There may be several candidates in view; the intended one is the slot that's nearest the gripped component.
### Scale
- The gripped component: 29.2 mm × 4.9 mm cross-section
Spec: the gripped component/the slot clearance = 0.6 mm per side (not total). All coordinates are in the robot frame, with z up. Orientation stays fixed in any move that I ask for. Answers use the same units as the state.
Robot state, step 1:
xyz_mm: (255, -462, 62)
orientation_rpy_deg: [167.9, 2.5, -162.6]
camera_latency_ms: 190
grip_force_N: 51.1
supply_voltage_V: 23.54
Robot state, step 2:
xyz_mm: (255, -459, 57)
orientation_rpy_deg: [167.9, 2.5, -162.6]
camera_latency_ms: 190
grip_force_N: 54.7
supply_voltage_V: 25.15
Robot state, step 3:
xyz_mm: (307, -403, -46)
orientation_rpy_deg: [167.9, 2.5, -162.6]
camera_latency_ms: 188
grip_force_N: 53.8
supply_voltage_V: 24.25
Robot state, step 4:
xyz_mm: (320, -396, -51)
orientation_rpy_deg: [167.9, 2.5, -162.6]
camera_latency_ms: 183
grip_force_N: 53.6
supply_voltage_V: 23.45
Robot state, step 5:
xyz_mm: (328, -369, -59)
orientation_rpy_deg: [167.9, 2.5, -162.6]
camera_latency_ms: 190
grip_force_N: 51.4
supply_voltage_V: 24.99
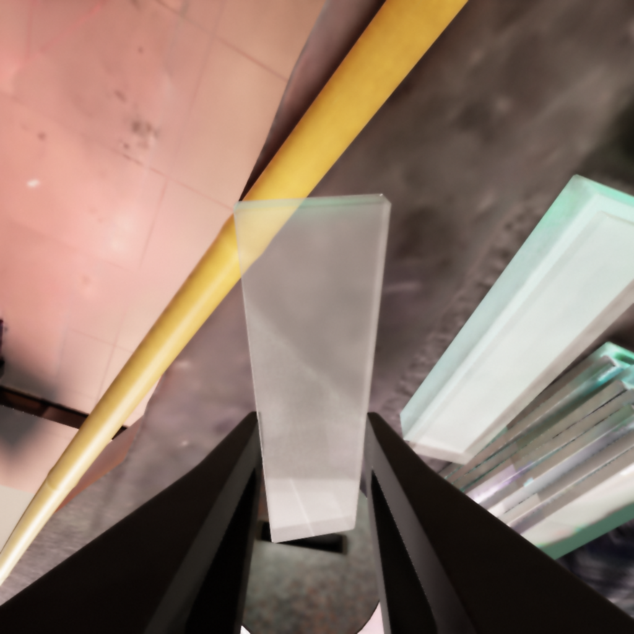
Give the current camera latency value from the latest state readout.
190 ms
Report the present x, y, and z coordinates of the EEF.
(328, -369, -59)
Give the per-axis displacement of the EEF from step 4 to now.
(8, 27, -8)
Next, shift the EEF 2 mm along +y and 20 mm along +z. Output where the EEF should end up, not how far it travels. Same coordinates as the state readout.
(328, -367, -39)
